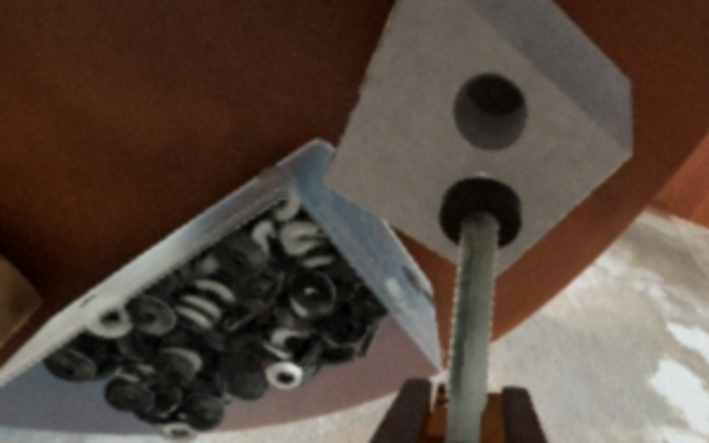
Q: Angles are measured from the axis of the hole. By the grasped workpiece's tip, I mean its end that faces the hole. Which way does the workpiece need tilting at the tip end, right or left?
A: Right

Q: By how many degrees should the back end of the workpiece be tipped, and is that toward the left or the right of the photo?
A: 5°, toward the left.

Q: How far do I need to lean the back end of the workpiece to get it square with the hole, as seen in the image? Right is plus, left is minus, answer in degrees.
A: -5°

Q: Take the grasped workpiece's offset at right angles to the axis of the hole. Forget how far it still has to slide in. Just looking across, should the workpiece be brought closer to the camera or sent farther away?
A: farther away

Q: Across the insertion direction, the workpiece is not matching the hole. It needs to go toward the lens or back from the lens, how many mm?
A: Back from the lens, 3.0 mm.

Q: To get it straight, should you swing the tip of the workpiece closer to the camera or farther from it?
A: farther

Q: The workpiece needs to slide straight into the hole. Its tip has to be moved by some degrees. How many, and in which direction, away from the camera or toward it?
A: 7 degrees, away from the camera.

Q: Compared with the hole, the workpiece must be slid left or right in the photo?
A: Left
